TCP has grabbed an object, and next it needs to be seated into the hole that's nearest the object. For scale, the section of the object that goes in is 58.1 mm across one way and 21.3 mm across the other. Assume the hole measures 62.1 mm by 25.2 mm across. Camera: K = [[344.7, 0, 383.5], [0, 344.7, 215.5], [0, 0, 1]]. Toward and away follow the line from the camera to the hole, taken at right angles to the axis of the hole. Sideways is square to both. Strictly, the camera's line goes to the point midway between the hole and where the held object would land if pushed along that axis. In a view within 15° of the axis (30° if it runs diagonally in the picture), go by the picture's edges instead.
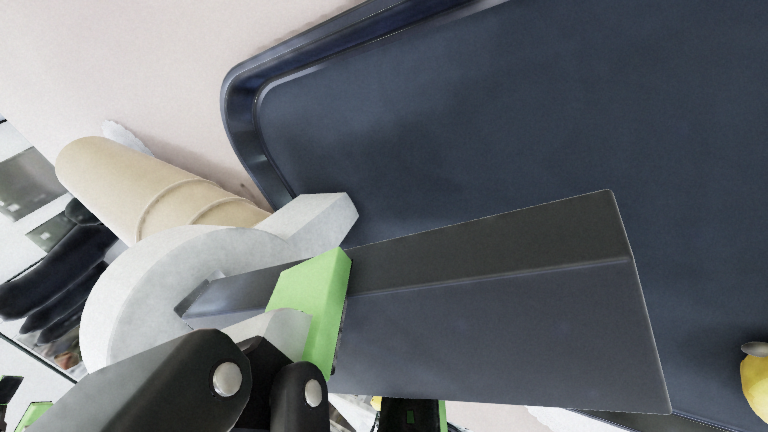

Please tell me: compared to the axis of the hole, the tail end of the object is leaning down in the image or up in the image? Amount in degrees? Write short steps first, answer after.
Leading end at (243, 336)
50 mm back along its center line: (322, 331)
If it were straight, that would be at (313, 368)
The difference has a component of 37.7 px up in the image
At about 2.9 px/mm, that's 37.7 / 2.9 = 13.0 mm
Its tail end leans asin(13.0 / 50) = 15° that way, so its leading end points down in the image
Answer: up, 15 degrees

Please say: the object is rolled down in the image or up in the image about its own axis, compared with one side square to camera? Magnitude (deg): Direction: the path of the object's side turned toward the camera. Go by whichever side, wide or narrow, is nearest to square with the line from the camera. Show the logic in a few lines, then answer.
Across its leading end, its midline runs from (230, 357) to (256, 317)
Square to the camera, that would run from (242, 361) to (245, 313)
So it's rolled about 36° up in the image
Answer: up, 36 degrees

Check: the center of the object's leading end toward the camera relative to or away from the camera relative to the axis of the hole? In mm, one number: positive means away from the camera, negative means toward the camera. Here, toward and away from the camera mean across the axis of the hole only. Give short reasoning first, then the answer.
Leading end at (243, 336), hole at (237, 331)
Gap along the axis ≈ 11.2 mm
Pushed straight in, it lands at (231, 331)
Its miss has a component of 4.6 px toward the camera
Scale that way ≈ 1.8 px/mm
Offset = 4.6 / 1.8 = 2.6 mm
Answer: -2.6

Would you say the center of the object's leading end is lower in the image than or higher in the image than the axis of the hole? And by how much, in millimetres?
lower, 1.0 mm

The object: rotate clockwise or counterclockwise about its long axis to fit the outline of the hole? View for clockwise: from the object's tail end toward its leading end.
clockwise

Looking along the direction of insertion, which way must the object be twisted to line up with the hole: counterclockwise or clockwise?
clockwise

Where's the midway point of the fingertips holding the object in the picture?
(373, 315)

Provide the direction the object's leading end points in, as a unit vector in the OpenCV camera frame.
[-0.82, 0.23, 0.53]
